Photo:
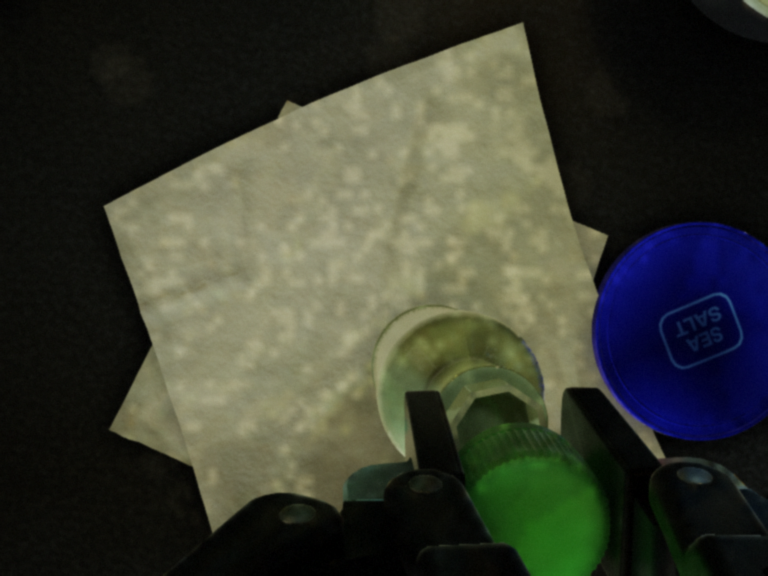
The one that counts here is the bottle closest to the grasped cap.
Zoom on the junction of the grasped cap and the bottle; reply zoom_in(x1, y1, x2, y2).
zoom_in(390, 286, 680, 576)
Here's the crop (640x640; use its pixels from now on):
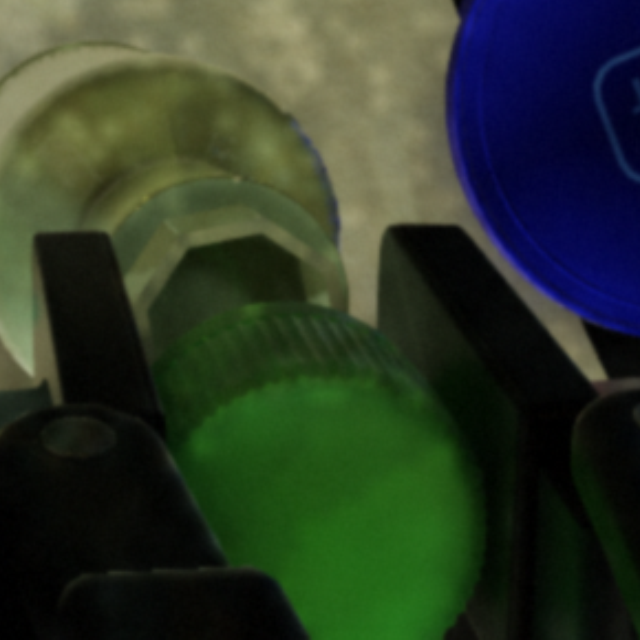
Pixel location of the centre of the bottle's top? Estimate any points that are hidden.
[242, 330]
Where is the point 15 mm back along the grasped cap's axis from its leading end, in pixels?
[317, 534]
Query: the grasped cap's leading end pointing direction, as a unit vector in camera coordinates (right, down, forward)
[-0.04, -0.15, 0.99]
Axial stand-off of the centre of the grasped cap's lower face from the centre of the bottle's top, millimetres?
Hard to tell when looking along the axis: about 13 to 32 mm. A side view would help.
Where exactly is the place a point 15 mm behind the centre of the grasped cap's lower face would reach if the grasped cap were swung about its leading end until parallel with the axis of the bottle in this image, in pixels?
[318, 503]
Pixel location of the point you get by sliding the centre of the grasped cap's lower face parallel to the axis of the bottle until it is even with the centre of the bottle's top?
[227, 395]
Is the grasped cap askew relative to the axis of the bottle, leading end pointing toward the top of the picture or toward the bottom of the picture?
up
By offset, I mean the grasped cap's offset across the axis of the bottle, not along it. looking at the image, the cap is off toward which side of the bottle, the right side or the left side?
the left side
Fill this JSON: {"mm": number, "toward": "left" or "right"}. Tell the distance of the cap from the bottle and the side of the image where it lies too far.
{"mm": 1.4, "toward": "left"}
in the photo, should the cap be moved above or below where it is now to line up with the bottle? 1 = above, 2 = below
1
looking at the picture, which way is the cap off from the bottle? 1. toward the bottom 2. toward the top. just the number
1
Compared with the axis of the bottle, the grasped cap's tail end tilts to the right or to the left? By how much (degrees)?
left, 0.3°
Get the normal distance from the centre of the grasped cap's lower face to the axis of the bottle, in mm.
6.2 mm
